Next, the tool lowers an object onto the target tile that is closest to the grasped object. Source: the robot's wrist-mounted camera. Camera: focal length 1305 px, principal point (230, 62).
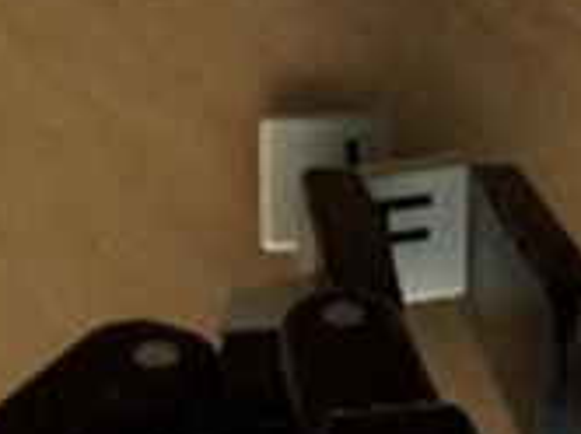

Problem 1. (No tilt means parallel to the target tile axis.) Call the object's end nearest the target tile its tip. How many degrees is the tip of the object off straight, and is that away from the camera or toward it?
9°, away from the camera
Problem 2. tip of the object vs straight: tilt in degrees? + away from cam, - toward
+9°
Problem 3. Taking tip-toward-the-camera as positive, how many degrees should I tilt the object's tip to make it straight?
9 degrees
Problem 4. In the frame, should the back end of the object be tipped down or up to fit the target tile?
up
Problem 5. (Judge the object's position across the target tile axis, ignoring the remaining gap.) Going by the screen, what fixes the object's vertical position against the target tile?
Bring it higher
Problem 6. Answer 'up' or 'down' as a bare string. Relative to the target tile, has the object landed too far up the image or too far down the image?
down
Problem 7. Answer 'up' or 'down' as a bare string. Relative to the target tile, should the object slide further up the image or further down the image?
up
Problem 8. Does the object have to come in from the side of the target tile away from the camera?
Yes
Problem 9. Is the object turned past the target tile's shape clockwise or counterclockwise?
counterclockwise
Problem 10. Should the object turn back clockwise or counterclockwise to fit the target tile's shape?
clockwise
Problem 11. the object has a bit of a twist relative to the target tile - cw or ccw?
ccw
